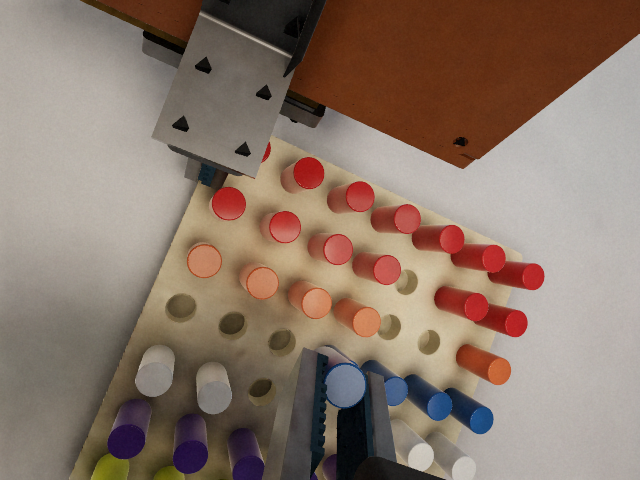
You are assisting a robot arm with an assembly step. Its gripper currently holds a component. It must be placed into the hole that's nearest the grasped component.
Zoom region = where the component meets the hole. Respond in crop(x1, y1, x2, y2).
crop(240, 310, 400, 470)
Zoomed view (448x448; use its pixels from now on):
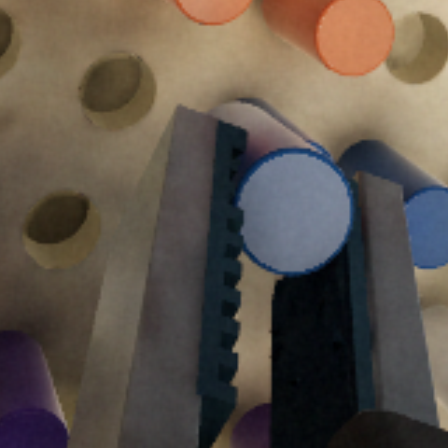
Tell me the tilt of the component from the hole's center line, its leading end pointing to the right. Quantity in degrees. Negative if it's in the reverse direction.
6.8
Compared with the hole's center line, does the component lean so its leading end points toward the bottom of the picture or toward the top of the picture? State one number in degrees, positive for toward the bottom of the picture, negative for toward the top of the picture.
7.4
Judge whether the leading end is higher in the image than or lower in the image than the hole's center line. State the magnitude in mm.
2.8 mm higher
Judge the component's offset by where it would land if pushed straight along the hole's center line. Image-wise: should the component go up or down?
Down
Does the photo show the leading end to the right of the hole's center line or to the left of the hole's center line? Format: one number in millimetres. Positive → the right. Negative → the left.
7.4
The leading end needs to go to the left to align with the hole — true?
yes
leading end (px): (234, 151)
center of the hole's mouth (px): (118, 91)
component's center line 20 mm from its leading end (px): (260, 178)
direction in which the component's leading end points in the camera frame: [-0.16, 0.10, 0.98]
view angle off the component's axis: 13.7 degrees
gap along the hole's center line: 48.5 mm
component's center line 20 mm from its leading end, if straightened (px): (278, 196)
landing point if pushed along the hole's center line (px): (157, 73)
